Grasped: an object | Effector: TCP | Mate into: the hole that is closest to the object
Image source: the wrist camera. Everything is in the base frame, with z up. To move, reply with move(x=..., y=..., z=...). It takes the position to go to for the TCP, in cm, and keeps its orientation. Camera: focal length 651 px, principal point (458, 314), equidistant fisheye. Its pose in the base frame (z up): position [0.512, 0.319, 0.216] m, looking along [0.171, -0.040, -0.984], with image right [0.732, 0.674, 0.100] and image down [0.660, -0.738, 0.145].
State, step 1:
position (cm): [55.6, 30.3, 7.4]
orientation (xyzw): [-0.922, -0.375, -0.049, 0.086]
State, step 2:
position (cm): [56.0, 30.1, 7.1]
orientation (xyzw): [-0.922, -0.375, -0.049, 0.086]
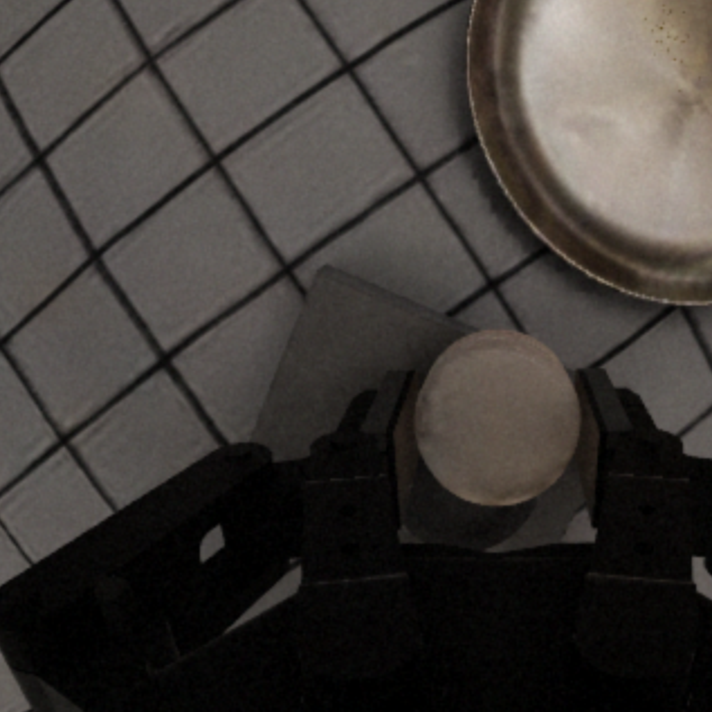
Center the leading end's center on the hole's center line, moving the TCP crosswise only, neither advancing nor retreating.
move(x=57.1, y=27.9, z=7.1)

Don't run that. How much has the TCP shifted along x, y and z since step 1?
[0.4, -0.2, -0.3]

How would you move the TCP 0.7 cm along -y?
move(x=56.0, y=29.4, z=7.1)
